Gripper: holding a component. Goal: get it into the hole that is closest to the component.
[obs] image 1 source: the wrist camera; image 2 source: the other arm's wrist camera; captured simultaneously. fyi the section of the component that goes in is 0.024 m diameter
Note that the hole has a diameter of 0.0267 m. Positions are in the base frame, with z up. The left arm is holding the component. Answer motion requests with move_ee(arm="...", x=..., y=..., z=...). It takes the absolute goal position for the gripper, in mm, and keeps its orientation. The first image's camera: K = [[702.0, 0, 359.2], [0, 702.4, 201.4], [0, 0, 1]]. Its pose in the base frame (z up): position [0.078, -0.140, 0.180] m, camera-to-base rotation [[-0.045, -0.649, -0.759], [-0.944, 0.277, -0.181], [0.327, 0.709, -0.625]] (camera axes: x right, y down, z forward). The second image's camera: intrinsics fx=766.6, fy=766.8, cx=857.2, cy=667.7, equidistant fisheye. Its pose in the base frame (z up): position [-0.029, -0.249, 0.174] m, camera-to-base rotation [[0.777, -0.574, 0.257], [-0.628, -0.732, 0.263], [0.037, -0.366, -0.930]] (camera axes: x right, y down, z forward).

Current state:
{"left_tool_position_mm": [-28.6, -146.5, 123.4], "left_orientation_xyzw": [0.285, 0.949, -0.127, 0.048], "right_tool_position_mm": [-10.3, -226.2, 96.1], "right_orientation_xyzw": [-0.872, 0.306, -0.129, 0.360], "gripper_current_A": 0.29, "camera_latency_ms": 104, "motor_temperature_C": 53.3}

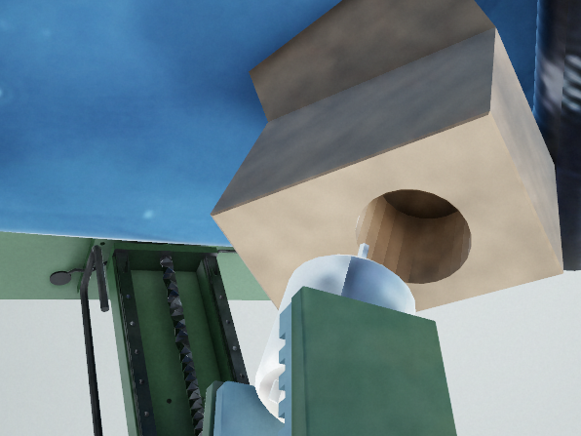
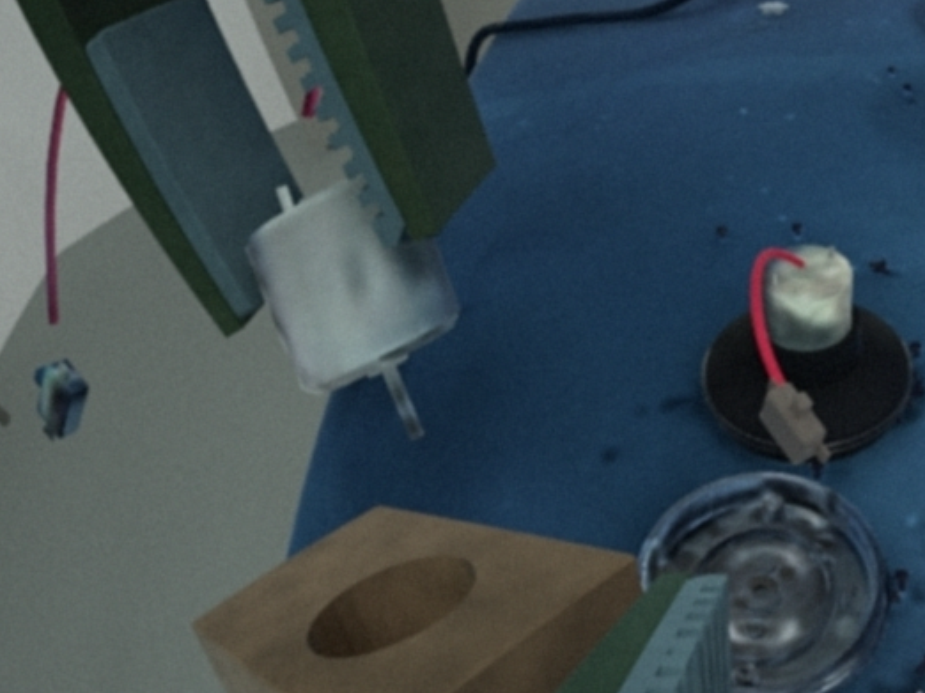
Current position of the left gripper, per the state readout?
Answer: [-28.6, -146.5, 123.4]

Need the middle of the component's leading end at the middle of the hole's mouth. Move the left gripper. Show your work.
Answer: Now at [-28.6, -146.5, 123.4]
Move by [-15.7, -14.3, -9.5]
x: -28.6 - 15.7 = -44.3
y: -146.5 - 14.3 = -160.8
z: 123.4 - 9.5 = 113.9
Answer: move_ee(arm="left", x=-44.3, y=-160.8, z=113.9)
